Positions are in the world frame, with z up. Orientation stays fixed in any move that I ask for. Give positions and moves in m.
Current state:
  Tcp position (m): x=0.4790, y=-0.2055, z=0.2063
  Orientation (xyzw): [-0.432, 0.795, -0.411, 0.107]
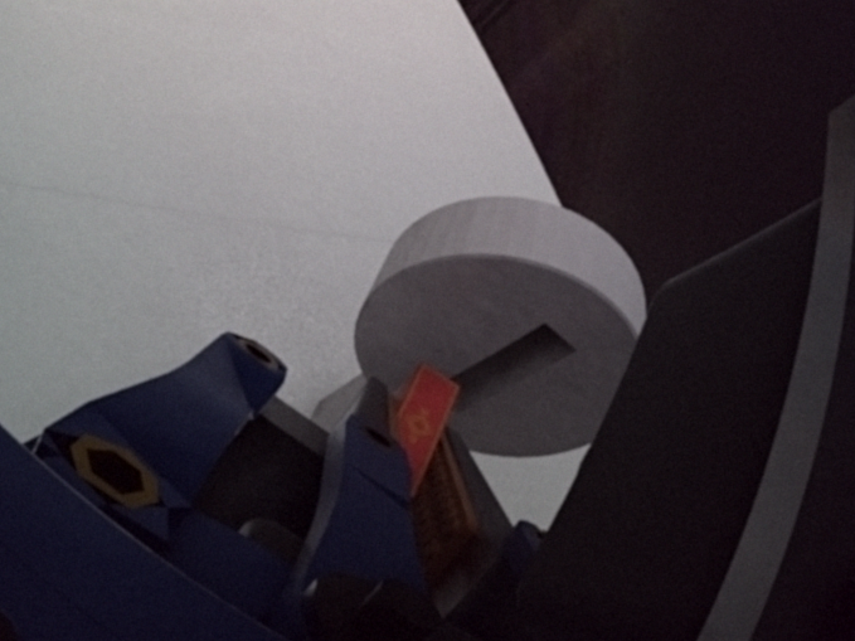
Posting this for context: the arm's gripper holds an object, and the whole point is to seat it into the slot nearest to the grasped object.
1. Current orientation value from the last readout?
[-0.432, 0.795, -0.411, 0.107]
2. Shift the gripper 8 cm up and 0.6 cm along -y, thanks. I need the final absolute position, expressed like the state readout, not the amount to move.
x=0.4790, y=-0.2115, z=0.2863
